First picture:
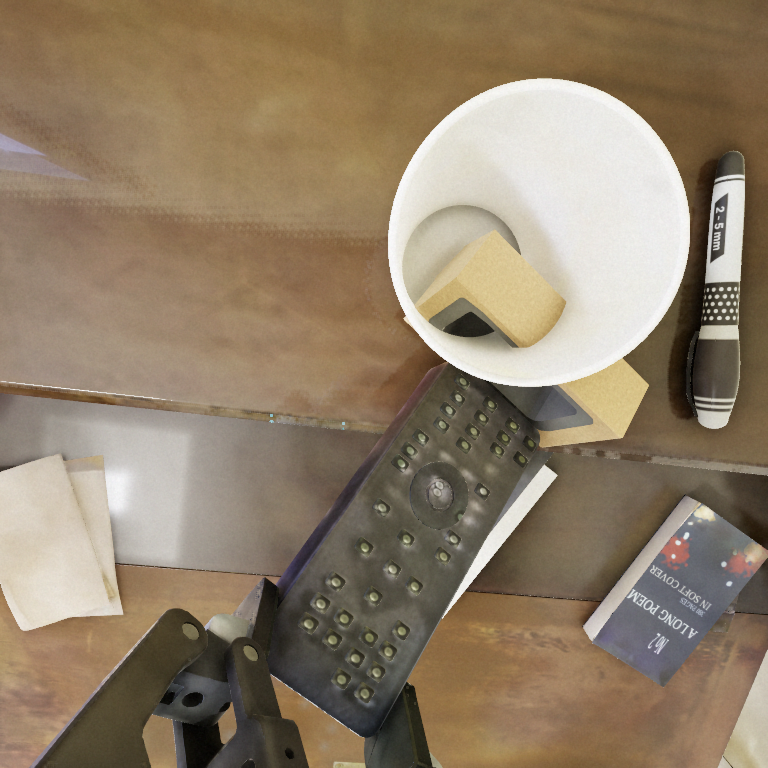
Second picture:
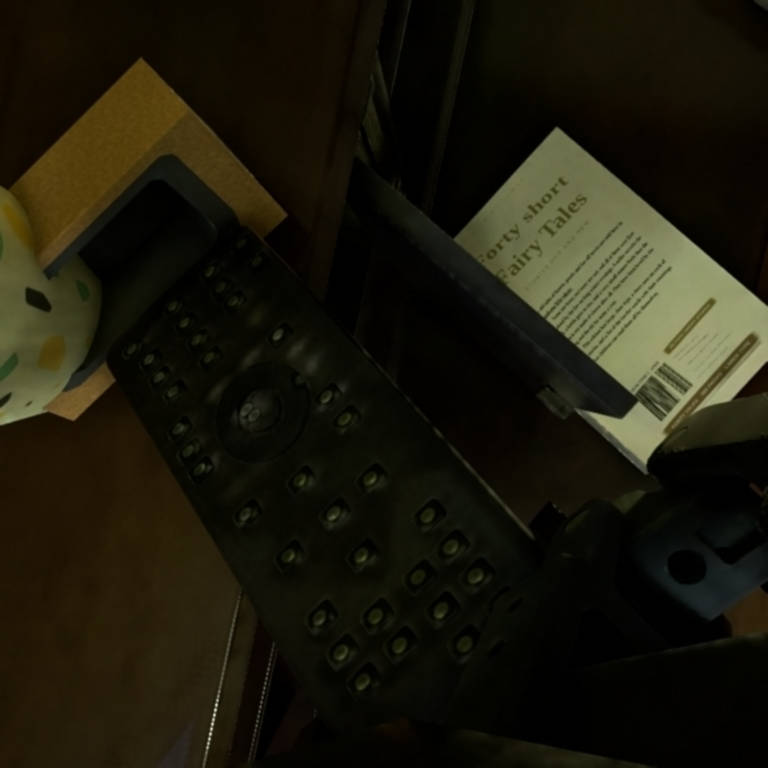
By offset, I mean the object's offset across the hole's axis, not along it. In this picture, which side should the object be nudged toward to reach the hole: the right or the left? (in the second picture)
It should be nudged toward the left.
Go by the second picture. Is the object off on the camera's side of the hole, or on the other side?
the other side
